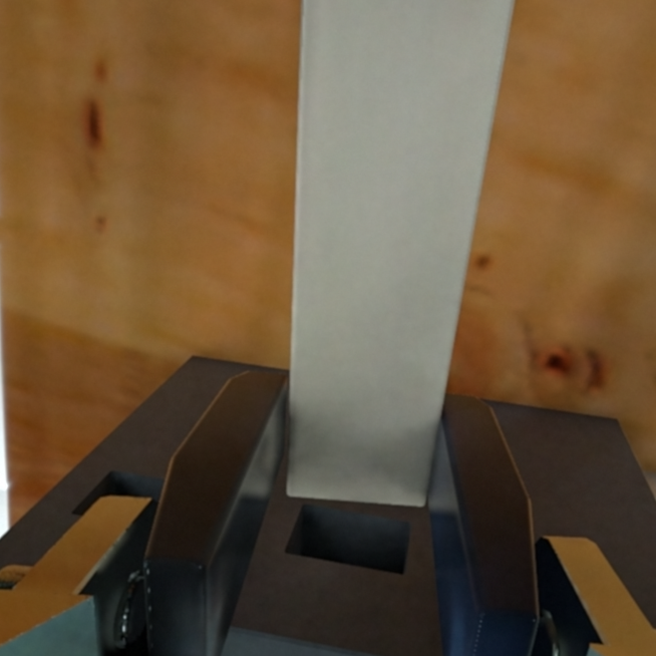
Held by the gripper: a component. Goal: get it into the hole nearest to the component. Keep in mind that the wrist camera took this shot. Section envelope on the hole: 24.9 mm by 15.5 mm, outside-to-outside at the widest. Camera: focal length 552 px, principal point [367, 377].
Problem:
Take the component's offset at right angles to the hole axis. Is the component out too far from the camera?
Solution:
No
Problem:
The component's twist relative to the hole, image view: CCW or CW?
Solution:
CCW
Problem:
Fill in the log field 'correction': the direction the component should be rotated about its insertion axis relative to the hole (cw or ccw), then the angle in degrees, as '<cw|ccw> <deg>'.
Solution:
cw 8
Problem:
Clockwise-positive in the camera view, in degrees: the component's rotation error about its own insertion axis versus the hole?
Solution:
-8°
